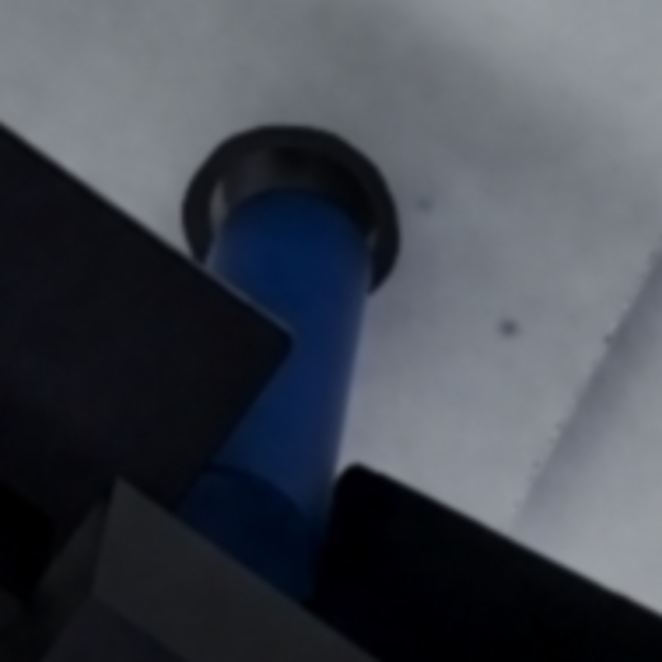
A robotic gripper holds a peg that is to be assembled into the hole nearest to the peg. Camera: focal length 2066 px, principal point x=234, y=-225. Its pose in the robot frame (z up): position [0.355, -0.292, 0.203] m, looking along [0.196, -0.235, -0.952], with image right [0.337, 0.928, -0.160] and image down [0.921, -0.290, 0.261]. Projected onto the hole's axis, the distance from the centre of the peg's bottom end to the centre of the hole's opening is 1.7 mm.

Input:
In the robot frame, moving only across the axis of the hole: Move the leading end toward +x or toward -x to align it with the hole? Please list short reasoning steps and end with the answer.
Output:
Move to the right ≈ -1.0 mm, along [0.55, 0.83, 0.00]
Move away from the viewer ≈ -2.9 mm, along [0.83, -0.55, 0.00]
x: -1.0 × 0.55 + -2.9 × 0.83 = -3.0 mm
Final answer: -x
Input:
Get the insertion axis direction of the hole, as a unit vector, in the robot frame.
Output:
[0.00, 0.00, -1.00]
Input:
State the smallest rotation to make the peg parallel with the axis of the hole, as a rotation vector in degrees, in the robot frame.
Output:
[1, 0, 0]
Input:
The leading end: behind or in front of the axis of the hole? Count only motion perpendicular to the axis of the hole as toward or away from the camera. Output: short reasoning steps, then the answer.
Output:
Leading end at x=292, y=259, hole at x=292, y=223
Gap along the axis ≈ 1.7 mm
Pushed straight in, it lands at x=294, y=251
Its miss has a component of 25.9 px away from the viewer
Scale that way ≈ 8.82 px/mm
Offset = 25.9 / 8.82 = 2.9 mm
Final answer: Behind
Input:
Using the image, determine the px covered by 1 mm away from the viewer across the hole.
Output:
8.9
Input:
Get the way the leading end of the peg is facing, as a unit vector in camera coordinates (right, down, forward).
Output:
[0.15, -0.25, 0.96]
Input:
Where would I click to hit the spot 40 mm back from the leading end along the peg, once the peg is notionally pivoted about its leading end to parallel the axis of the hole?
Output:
x=227, y=494
